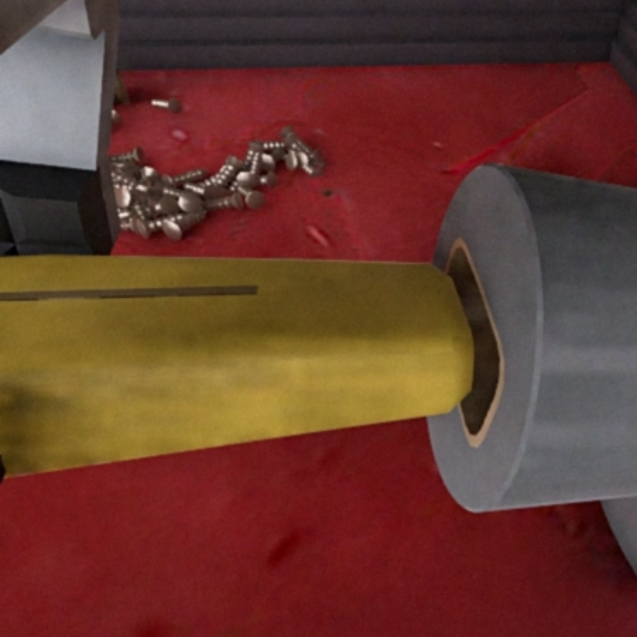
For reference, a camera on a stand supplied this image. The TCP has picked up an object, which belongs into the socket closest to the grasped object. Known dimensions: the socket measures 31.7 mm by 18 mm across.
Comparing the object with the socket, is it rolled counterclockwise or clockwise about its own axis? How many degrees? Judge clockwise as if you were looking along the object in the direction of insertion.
Counterclockwise, 11.7°
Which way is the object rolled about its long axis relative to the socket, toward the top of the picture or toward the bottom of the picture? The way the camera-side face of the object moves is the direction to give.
Up
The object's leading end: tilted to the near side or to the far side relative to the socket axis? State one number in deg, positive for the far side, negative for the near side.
-8.6
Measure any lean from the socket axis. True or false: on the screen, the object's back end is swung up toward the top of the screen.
False
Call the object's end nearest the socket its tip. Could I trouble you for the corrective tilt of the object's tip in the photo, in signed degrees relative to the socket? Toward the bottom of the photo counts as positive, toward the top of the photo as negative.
+5.6°
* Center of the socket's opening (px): (465, 334)
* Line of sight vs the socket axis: 71.6°
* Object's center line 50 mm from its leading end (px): (73, 353)
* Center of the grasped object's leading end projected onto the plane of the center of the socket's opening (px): (470, 332)
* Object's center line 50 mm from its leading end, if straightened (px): (48, 314)
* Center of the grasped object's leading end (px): (460, 331)
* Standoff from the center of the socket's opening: 0.0017 m
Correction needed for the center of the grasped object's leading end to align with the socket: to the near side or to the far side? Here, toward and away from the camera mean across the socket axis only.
Far side
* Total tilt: 10.3°
